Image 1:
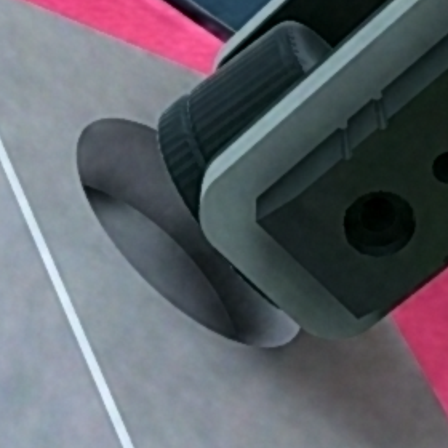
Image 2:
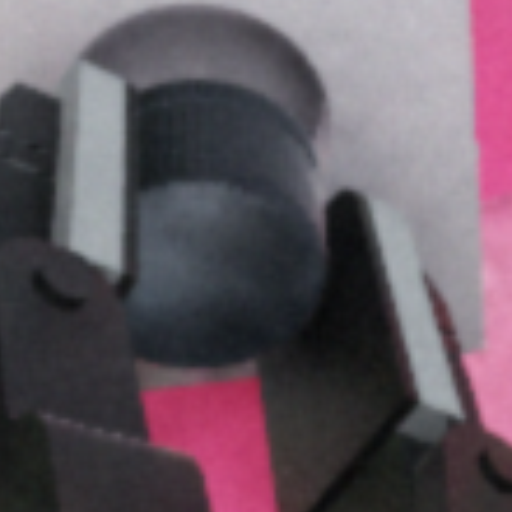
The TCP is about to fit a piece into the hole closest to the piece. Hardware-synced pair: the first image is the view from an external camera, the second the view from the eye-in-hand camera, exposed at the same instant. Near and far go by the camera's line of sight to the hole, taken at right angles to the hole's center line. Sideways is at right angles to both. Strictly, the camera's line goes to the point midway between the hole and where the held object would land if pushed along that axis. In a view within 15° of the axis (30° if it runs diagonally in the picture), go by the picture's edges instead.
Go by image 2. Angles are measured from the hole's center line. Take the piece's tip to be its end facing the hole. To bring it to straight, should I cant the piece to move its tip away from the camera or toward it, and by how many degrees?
Tip away from the camera, 10°

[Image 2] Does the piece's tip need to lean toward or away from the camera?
It needs to lean away from the camera.

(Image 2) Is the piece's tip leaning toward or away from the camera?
It's leaning toward the camera.

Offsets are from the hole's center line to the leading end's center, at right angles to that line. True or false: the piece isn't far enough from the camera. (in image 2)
False
